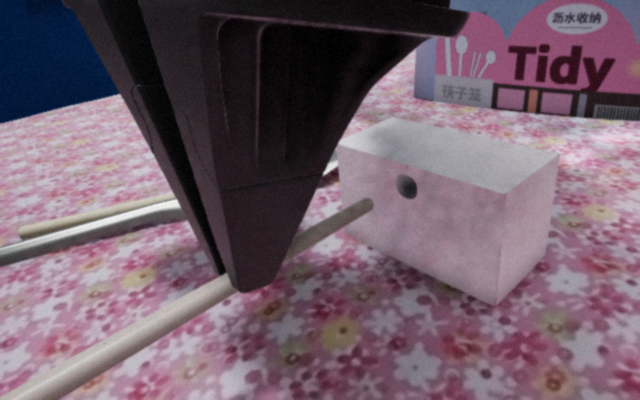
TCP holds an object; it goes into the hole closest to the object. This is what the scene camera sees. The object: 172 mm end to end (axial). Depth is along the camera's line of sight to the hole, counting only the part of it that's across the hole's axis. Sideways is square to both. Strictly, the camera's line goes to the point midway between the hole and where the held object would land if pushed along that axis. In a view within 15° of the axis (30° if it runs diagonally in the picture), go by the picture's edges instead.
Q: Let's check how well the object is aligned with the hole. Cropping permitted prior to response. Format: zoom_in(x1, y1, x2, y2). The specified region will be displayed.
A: zoom_in(260, 90, 430, 260)
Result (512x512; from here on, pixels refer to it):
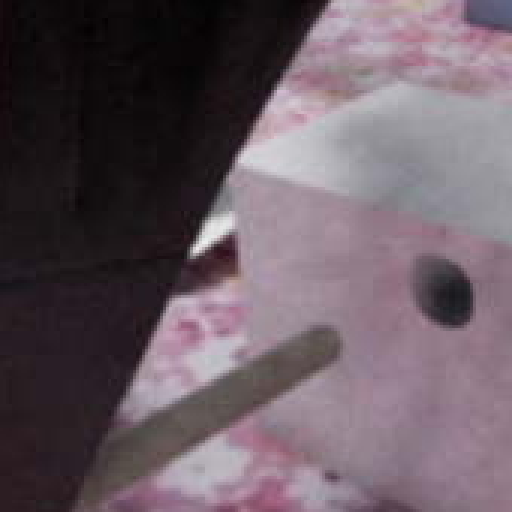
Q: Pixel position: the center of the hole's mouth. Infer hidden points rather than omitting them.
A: x=441, y=291
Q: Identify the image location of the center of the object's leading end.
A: x=330, y=340
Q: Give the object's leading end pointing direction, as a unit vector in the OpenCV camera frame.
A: [0.74, -0.39, 0.55]
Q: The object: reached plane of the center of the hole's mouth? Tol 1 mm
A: no
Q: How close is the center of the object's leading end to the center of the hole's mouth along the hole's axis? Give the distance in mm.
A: 19.0 mm
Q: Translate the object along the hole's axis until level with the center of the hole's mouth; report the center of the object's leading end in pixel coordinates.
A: x=442, y=275
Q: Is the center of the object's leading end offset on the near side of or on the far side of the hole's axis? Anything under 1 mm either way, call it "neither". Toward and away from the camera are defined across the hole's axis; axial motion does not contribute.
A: near side
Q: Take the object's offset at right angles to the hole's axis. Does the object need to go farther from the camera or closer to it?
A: Farther from the camera, by 1.6 mm.
